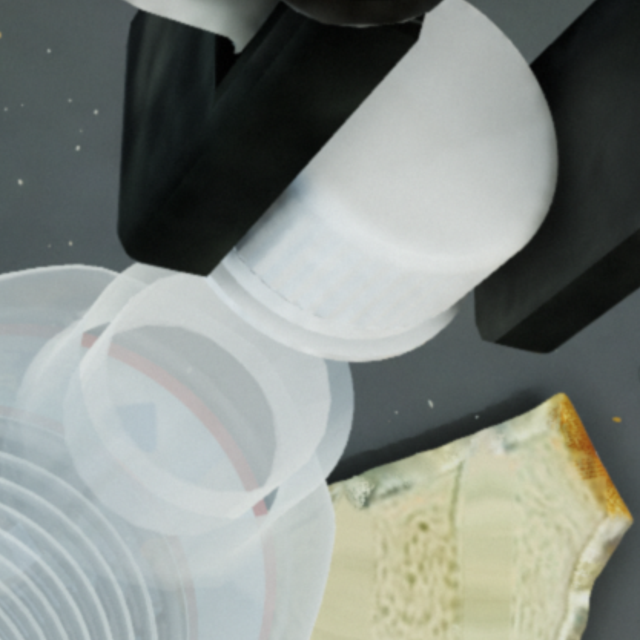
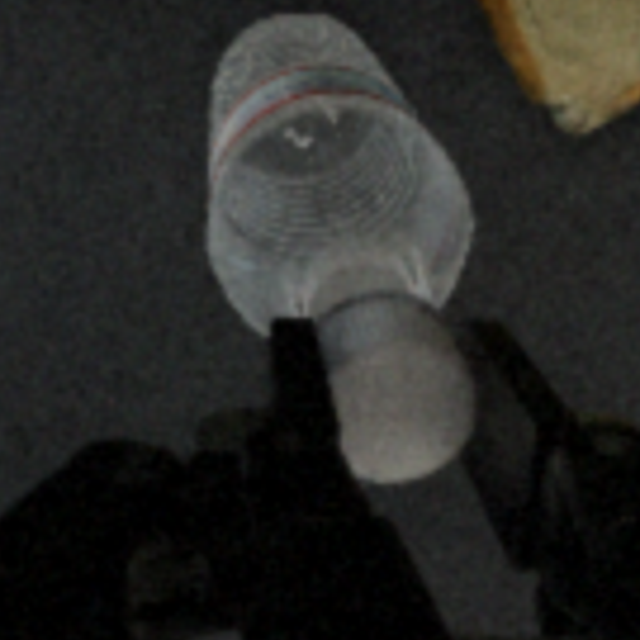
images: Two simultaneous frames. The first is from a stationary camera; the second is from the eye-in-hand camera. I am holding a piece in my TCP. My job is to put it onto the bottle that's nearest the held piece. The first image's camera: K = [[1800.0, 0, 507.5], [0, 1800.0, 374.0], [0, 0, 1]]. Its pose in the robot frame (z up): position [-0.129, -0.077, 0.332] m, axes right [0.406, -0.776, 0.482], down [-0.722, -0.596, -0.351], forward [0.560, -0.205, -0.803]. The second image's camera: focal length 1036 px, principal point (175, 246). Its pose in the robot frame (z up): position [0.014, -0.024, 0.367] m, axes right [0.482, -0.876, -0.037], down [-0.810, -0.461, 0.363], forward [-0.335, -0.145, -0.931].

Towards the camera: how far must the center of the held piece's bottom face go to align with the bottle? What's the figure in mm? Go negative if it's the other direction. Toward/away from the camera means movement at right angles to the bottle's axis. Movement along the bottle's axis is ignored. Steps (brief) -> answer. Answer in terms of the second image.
The second image: leading end at (377, 364), bottle at (363, 316)
The first image: leading end at (325, 207), bottle at (221, 380)
Let g be the gap along the axis, d the offset away from the second image's camera, and s the offset to the right in the second image
s ≈ -0.2 mm
In the second image it looks 8.1 mm out along the axis: 0.44 g + 0.9 d = 8.1
In the first image it looks 15.7 mm out along the axis: 0.49 g - 0.47 d + 0.73 s = 15.7
Solving: g = 27.9 mm, d = -4.6 mm
Answer: -4.6
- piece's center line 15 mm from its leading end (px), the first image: (410, 119)
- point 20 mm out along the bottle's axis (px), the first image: (306, 296)
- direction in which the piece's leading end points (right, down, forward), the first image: [-0.50, 0.36, 0.79]
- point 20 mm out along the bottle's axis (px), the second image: (379, 365)
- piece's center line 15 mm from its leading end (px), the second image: (393, 409)
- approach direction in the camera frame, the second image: [0.04, -0.36, 0.93]
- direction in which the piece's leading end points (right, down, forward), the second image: [0.01, -0.35, 0.94]
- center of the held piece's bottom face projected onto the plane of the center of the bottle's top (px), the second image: (356, 295)
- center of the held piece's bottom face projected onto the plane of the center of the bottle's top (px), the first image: (205, 333)
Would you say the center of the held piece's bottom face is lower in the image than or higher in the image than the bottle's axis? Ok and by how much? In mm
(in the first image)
higher, 4.3 mm
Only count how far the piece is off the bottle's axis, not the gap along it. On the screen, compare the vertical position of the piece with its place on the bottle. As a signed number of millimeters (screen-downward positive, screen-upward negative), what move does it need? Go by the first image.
+4.3 mm
